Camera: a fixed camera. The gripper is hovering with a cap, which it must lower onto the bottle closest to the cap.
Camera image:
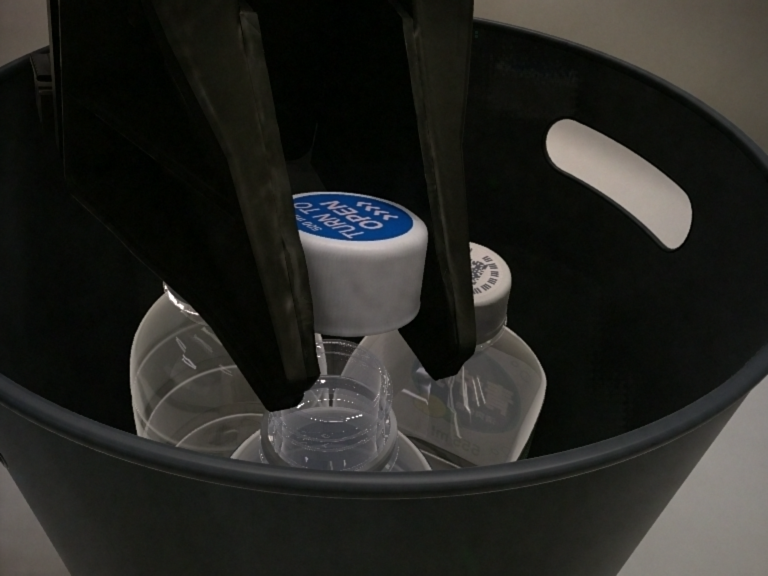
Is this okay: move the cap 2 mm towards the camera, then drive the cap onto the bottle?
Not yet. That move goes the wrong way. Swing the cap's rear end 3 degrees left and 14 degrees towards the camera, pivoting on its lower end. Move the cap 2 mm away from the camera. Then guide it straight on.
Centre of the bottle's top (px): (330, 377)
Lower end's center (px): (339, 296)
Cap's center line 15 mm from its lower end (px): (345, 223)
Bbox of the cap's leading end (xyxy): [256, 263, 419, 337]
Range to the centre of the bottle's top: 15.2 cm
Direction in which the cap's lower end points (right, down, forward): [-0.11, 0.90, 0.43]
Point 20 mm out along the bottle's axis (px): (332, 306)
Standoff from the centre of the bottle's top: 24 mm
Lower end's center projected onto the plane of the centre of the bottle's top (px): (336, 384)
